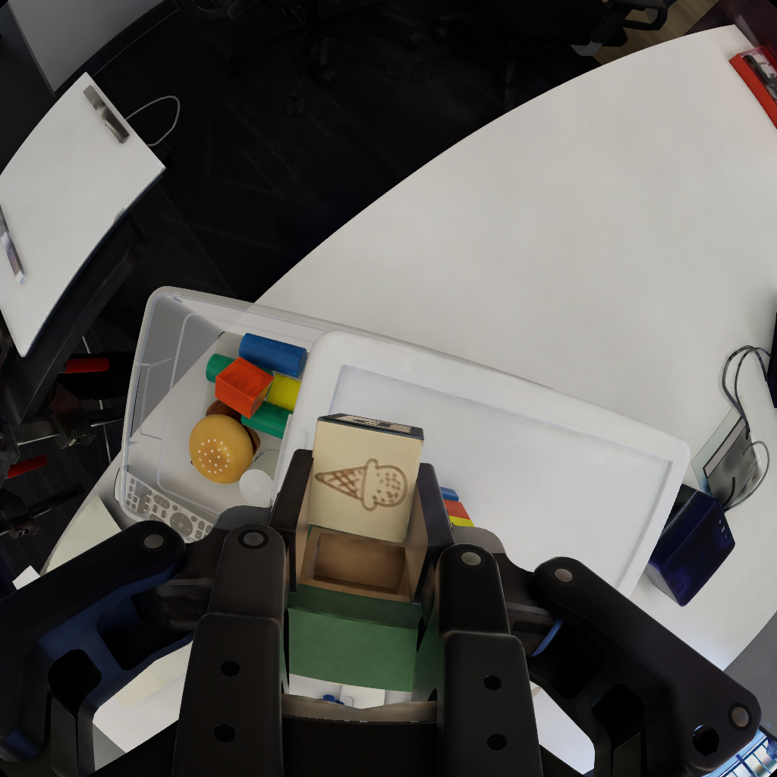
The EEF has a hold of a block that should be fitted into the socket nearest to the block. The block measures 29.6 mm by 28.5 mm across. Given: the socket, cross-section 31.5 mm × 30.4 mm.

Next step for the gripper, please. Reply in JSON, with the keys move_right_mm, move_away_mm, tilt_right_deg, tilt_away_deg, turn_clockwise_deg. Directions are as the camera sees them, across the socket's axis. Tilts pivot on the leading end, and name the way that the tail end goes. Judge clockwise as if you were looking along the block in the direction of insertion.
{"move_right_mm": 3.3, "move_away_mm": -3.8, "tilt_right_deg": 1, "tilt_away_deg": -5, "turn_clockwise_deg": -7}
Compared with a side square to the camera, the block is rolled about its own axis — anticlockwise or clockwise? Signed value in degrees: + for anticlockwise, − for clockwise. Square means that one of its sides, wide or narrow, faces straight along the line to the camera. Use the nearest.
-6
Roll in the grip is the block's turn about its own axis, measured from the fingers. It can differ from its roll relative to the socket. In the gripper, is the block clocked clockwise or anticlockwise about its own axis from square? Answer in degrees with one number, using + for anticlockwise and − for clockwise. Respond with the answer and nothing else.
-10
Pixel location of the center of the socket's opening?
(362, 562)
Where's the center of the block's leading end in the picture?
(359, 519)
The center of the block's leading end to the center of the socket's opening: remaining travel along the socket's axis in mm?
13.2 mm
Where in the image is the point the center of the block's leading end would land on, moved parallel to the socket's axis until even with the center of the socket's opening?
(353, 554)
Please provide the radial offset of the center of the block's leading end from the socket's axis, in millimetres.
5.1 mm
